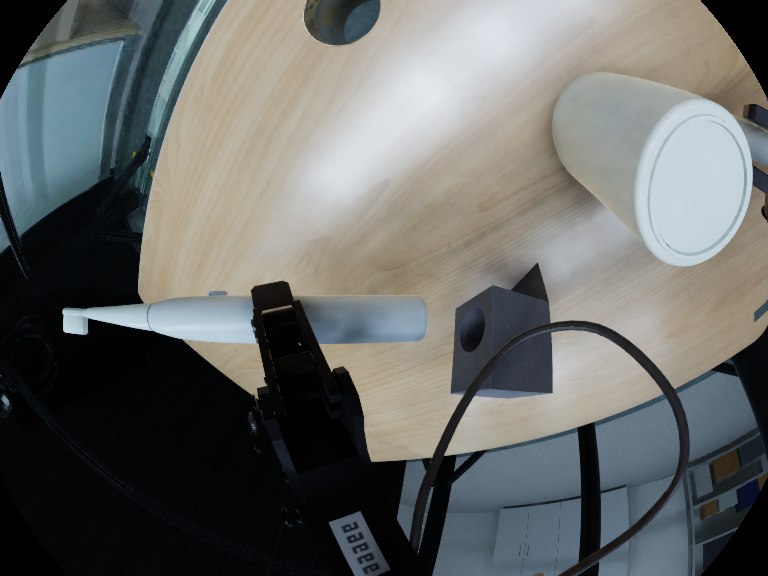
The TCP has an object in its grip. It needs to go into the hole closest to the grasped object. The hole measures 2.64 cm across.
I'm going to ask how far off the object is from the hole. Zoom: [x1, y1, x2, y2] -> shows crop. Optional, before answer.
[210, 130, 510, 430]
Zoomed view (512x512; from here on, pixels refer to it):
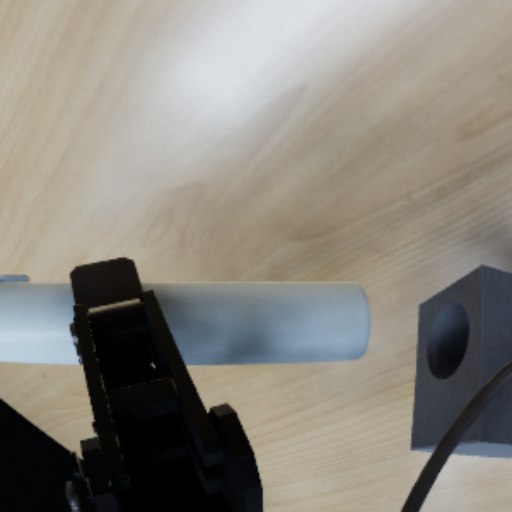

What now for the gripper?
Tilt the object's back end 13° up in the image, pivoting on its leading end. Move the object 1.1 mm away from the camera. Then guide it straight in.
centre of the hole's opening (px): [446, 340]
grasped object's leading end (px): [358, 320]
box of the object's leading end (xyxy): [346, 281, 372, 359]
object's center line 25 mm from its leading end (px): [278, 322]
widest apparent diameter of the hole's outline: 79 px
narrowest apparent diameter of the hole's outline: 39 px
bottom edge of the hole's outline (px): [438, 379]
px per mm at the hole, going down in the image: 3.0
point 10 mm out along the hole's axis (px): [421, 335]
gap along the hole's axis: 33.0 mm
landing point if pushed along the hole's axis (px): [448, 340]
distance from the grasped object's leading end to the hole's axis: 1.2 mm
